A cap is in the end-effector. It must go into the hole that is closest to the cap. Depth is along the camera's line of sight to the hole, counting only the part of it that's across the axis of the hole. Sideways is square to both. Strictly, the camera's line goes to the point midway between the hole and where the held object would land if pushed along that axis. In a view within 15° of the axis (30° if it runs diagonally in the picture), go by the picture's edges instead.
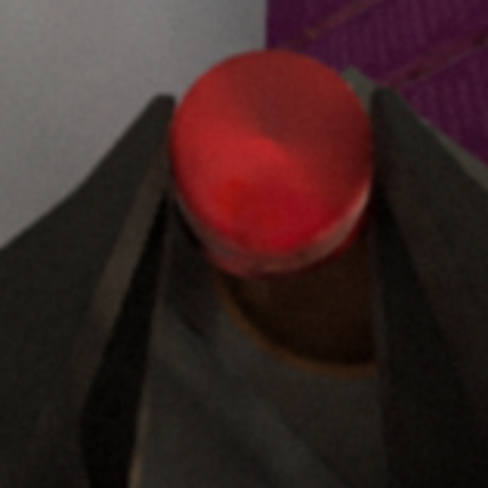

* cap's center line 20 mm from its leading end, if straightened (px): (301, 97)
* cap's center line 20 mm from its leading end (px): (271, 144)
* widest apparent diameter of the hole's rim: 223 px
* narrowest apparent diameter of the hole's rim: 175 px

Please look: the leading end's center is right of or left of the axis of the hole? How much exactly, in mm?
left, 13.8 mm
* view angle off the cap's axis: 15 deg
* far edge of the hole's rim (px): (353, 186)

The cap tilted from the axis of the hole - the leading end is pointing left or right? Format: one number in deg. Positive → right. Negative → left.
3

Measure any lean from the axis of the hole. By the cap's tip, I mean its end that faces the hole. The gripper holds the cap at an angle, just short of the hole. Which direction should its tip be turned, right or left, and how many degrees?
Left, 3 degrees
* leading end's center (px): (270, 180)
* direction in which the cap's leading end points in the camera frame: [0.05, 0.37, 0.93]
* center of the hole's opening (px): (324, 261)

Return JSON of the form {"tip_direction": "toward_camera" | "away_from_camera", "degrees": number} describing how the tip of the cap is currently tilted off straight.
{"tip_direction": "away_from_camera", "degrees": 27}
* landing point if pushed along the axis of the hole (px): (248, 239)
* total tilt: 27 deg
